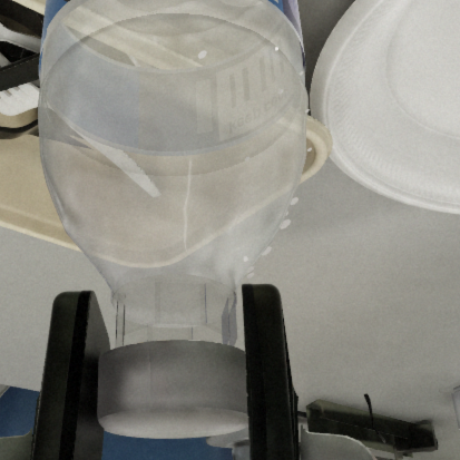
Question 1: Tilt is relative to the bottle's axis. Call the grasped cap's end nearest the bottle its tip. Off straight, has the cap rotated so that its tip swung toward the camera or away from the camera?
Toward the camera
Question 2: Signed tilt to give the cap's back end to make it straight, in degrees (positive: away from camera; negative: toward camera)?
-6°
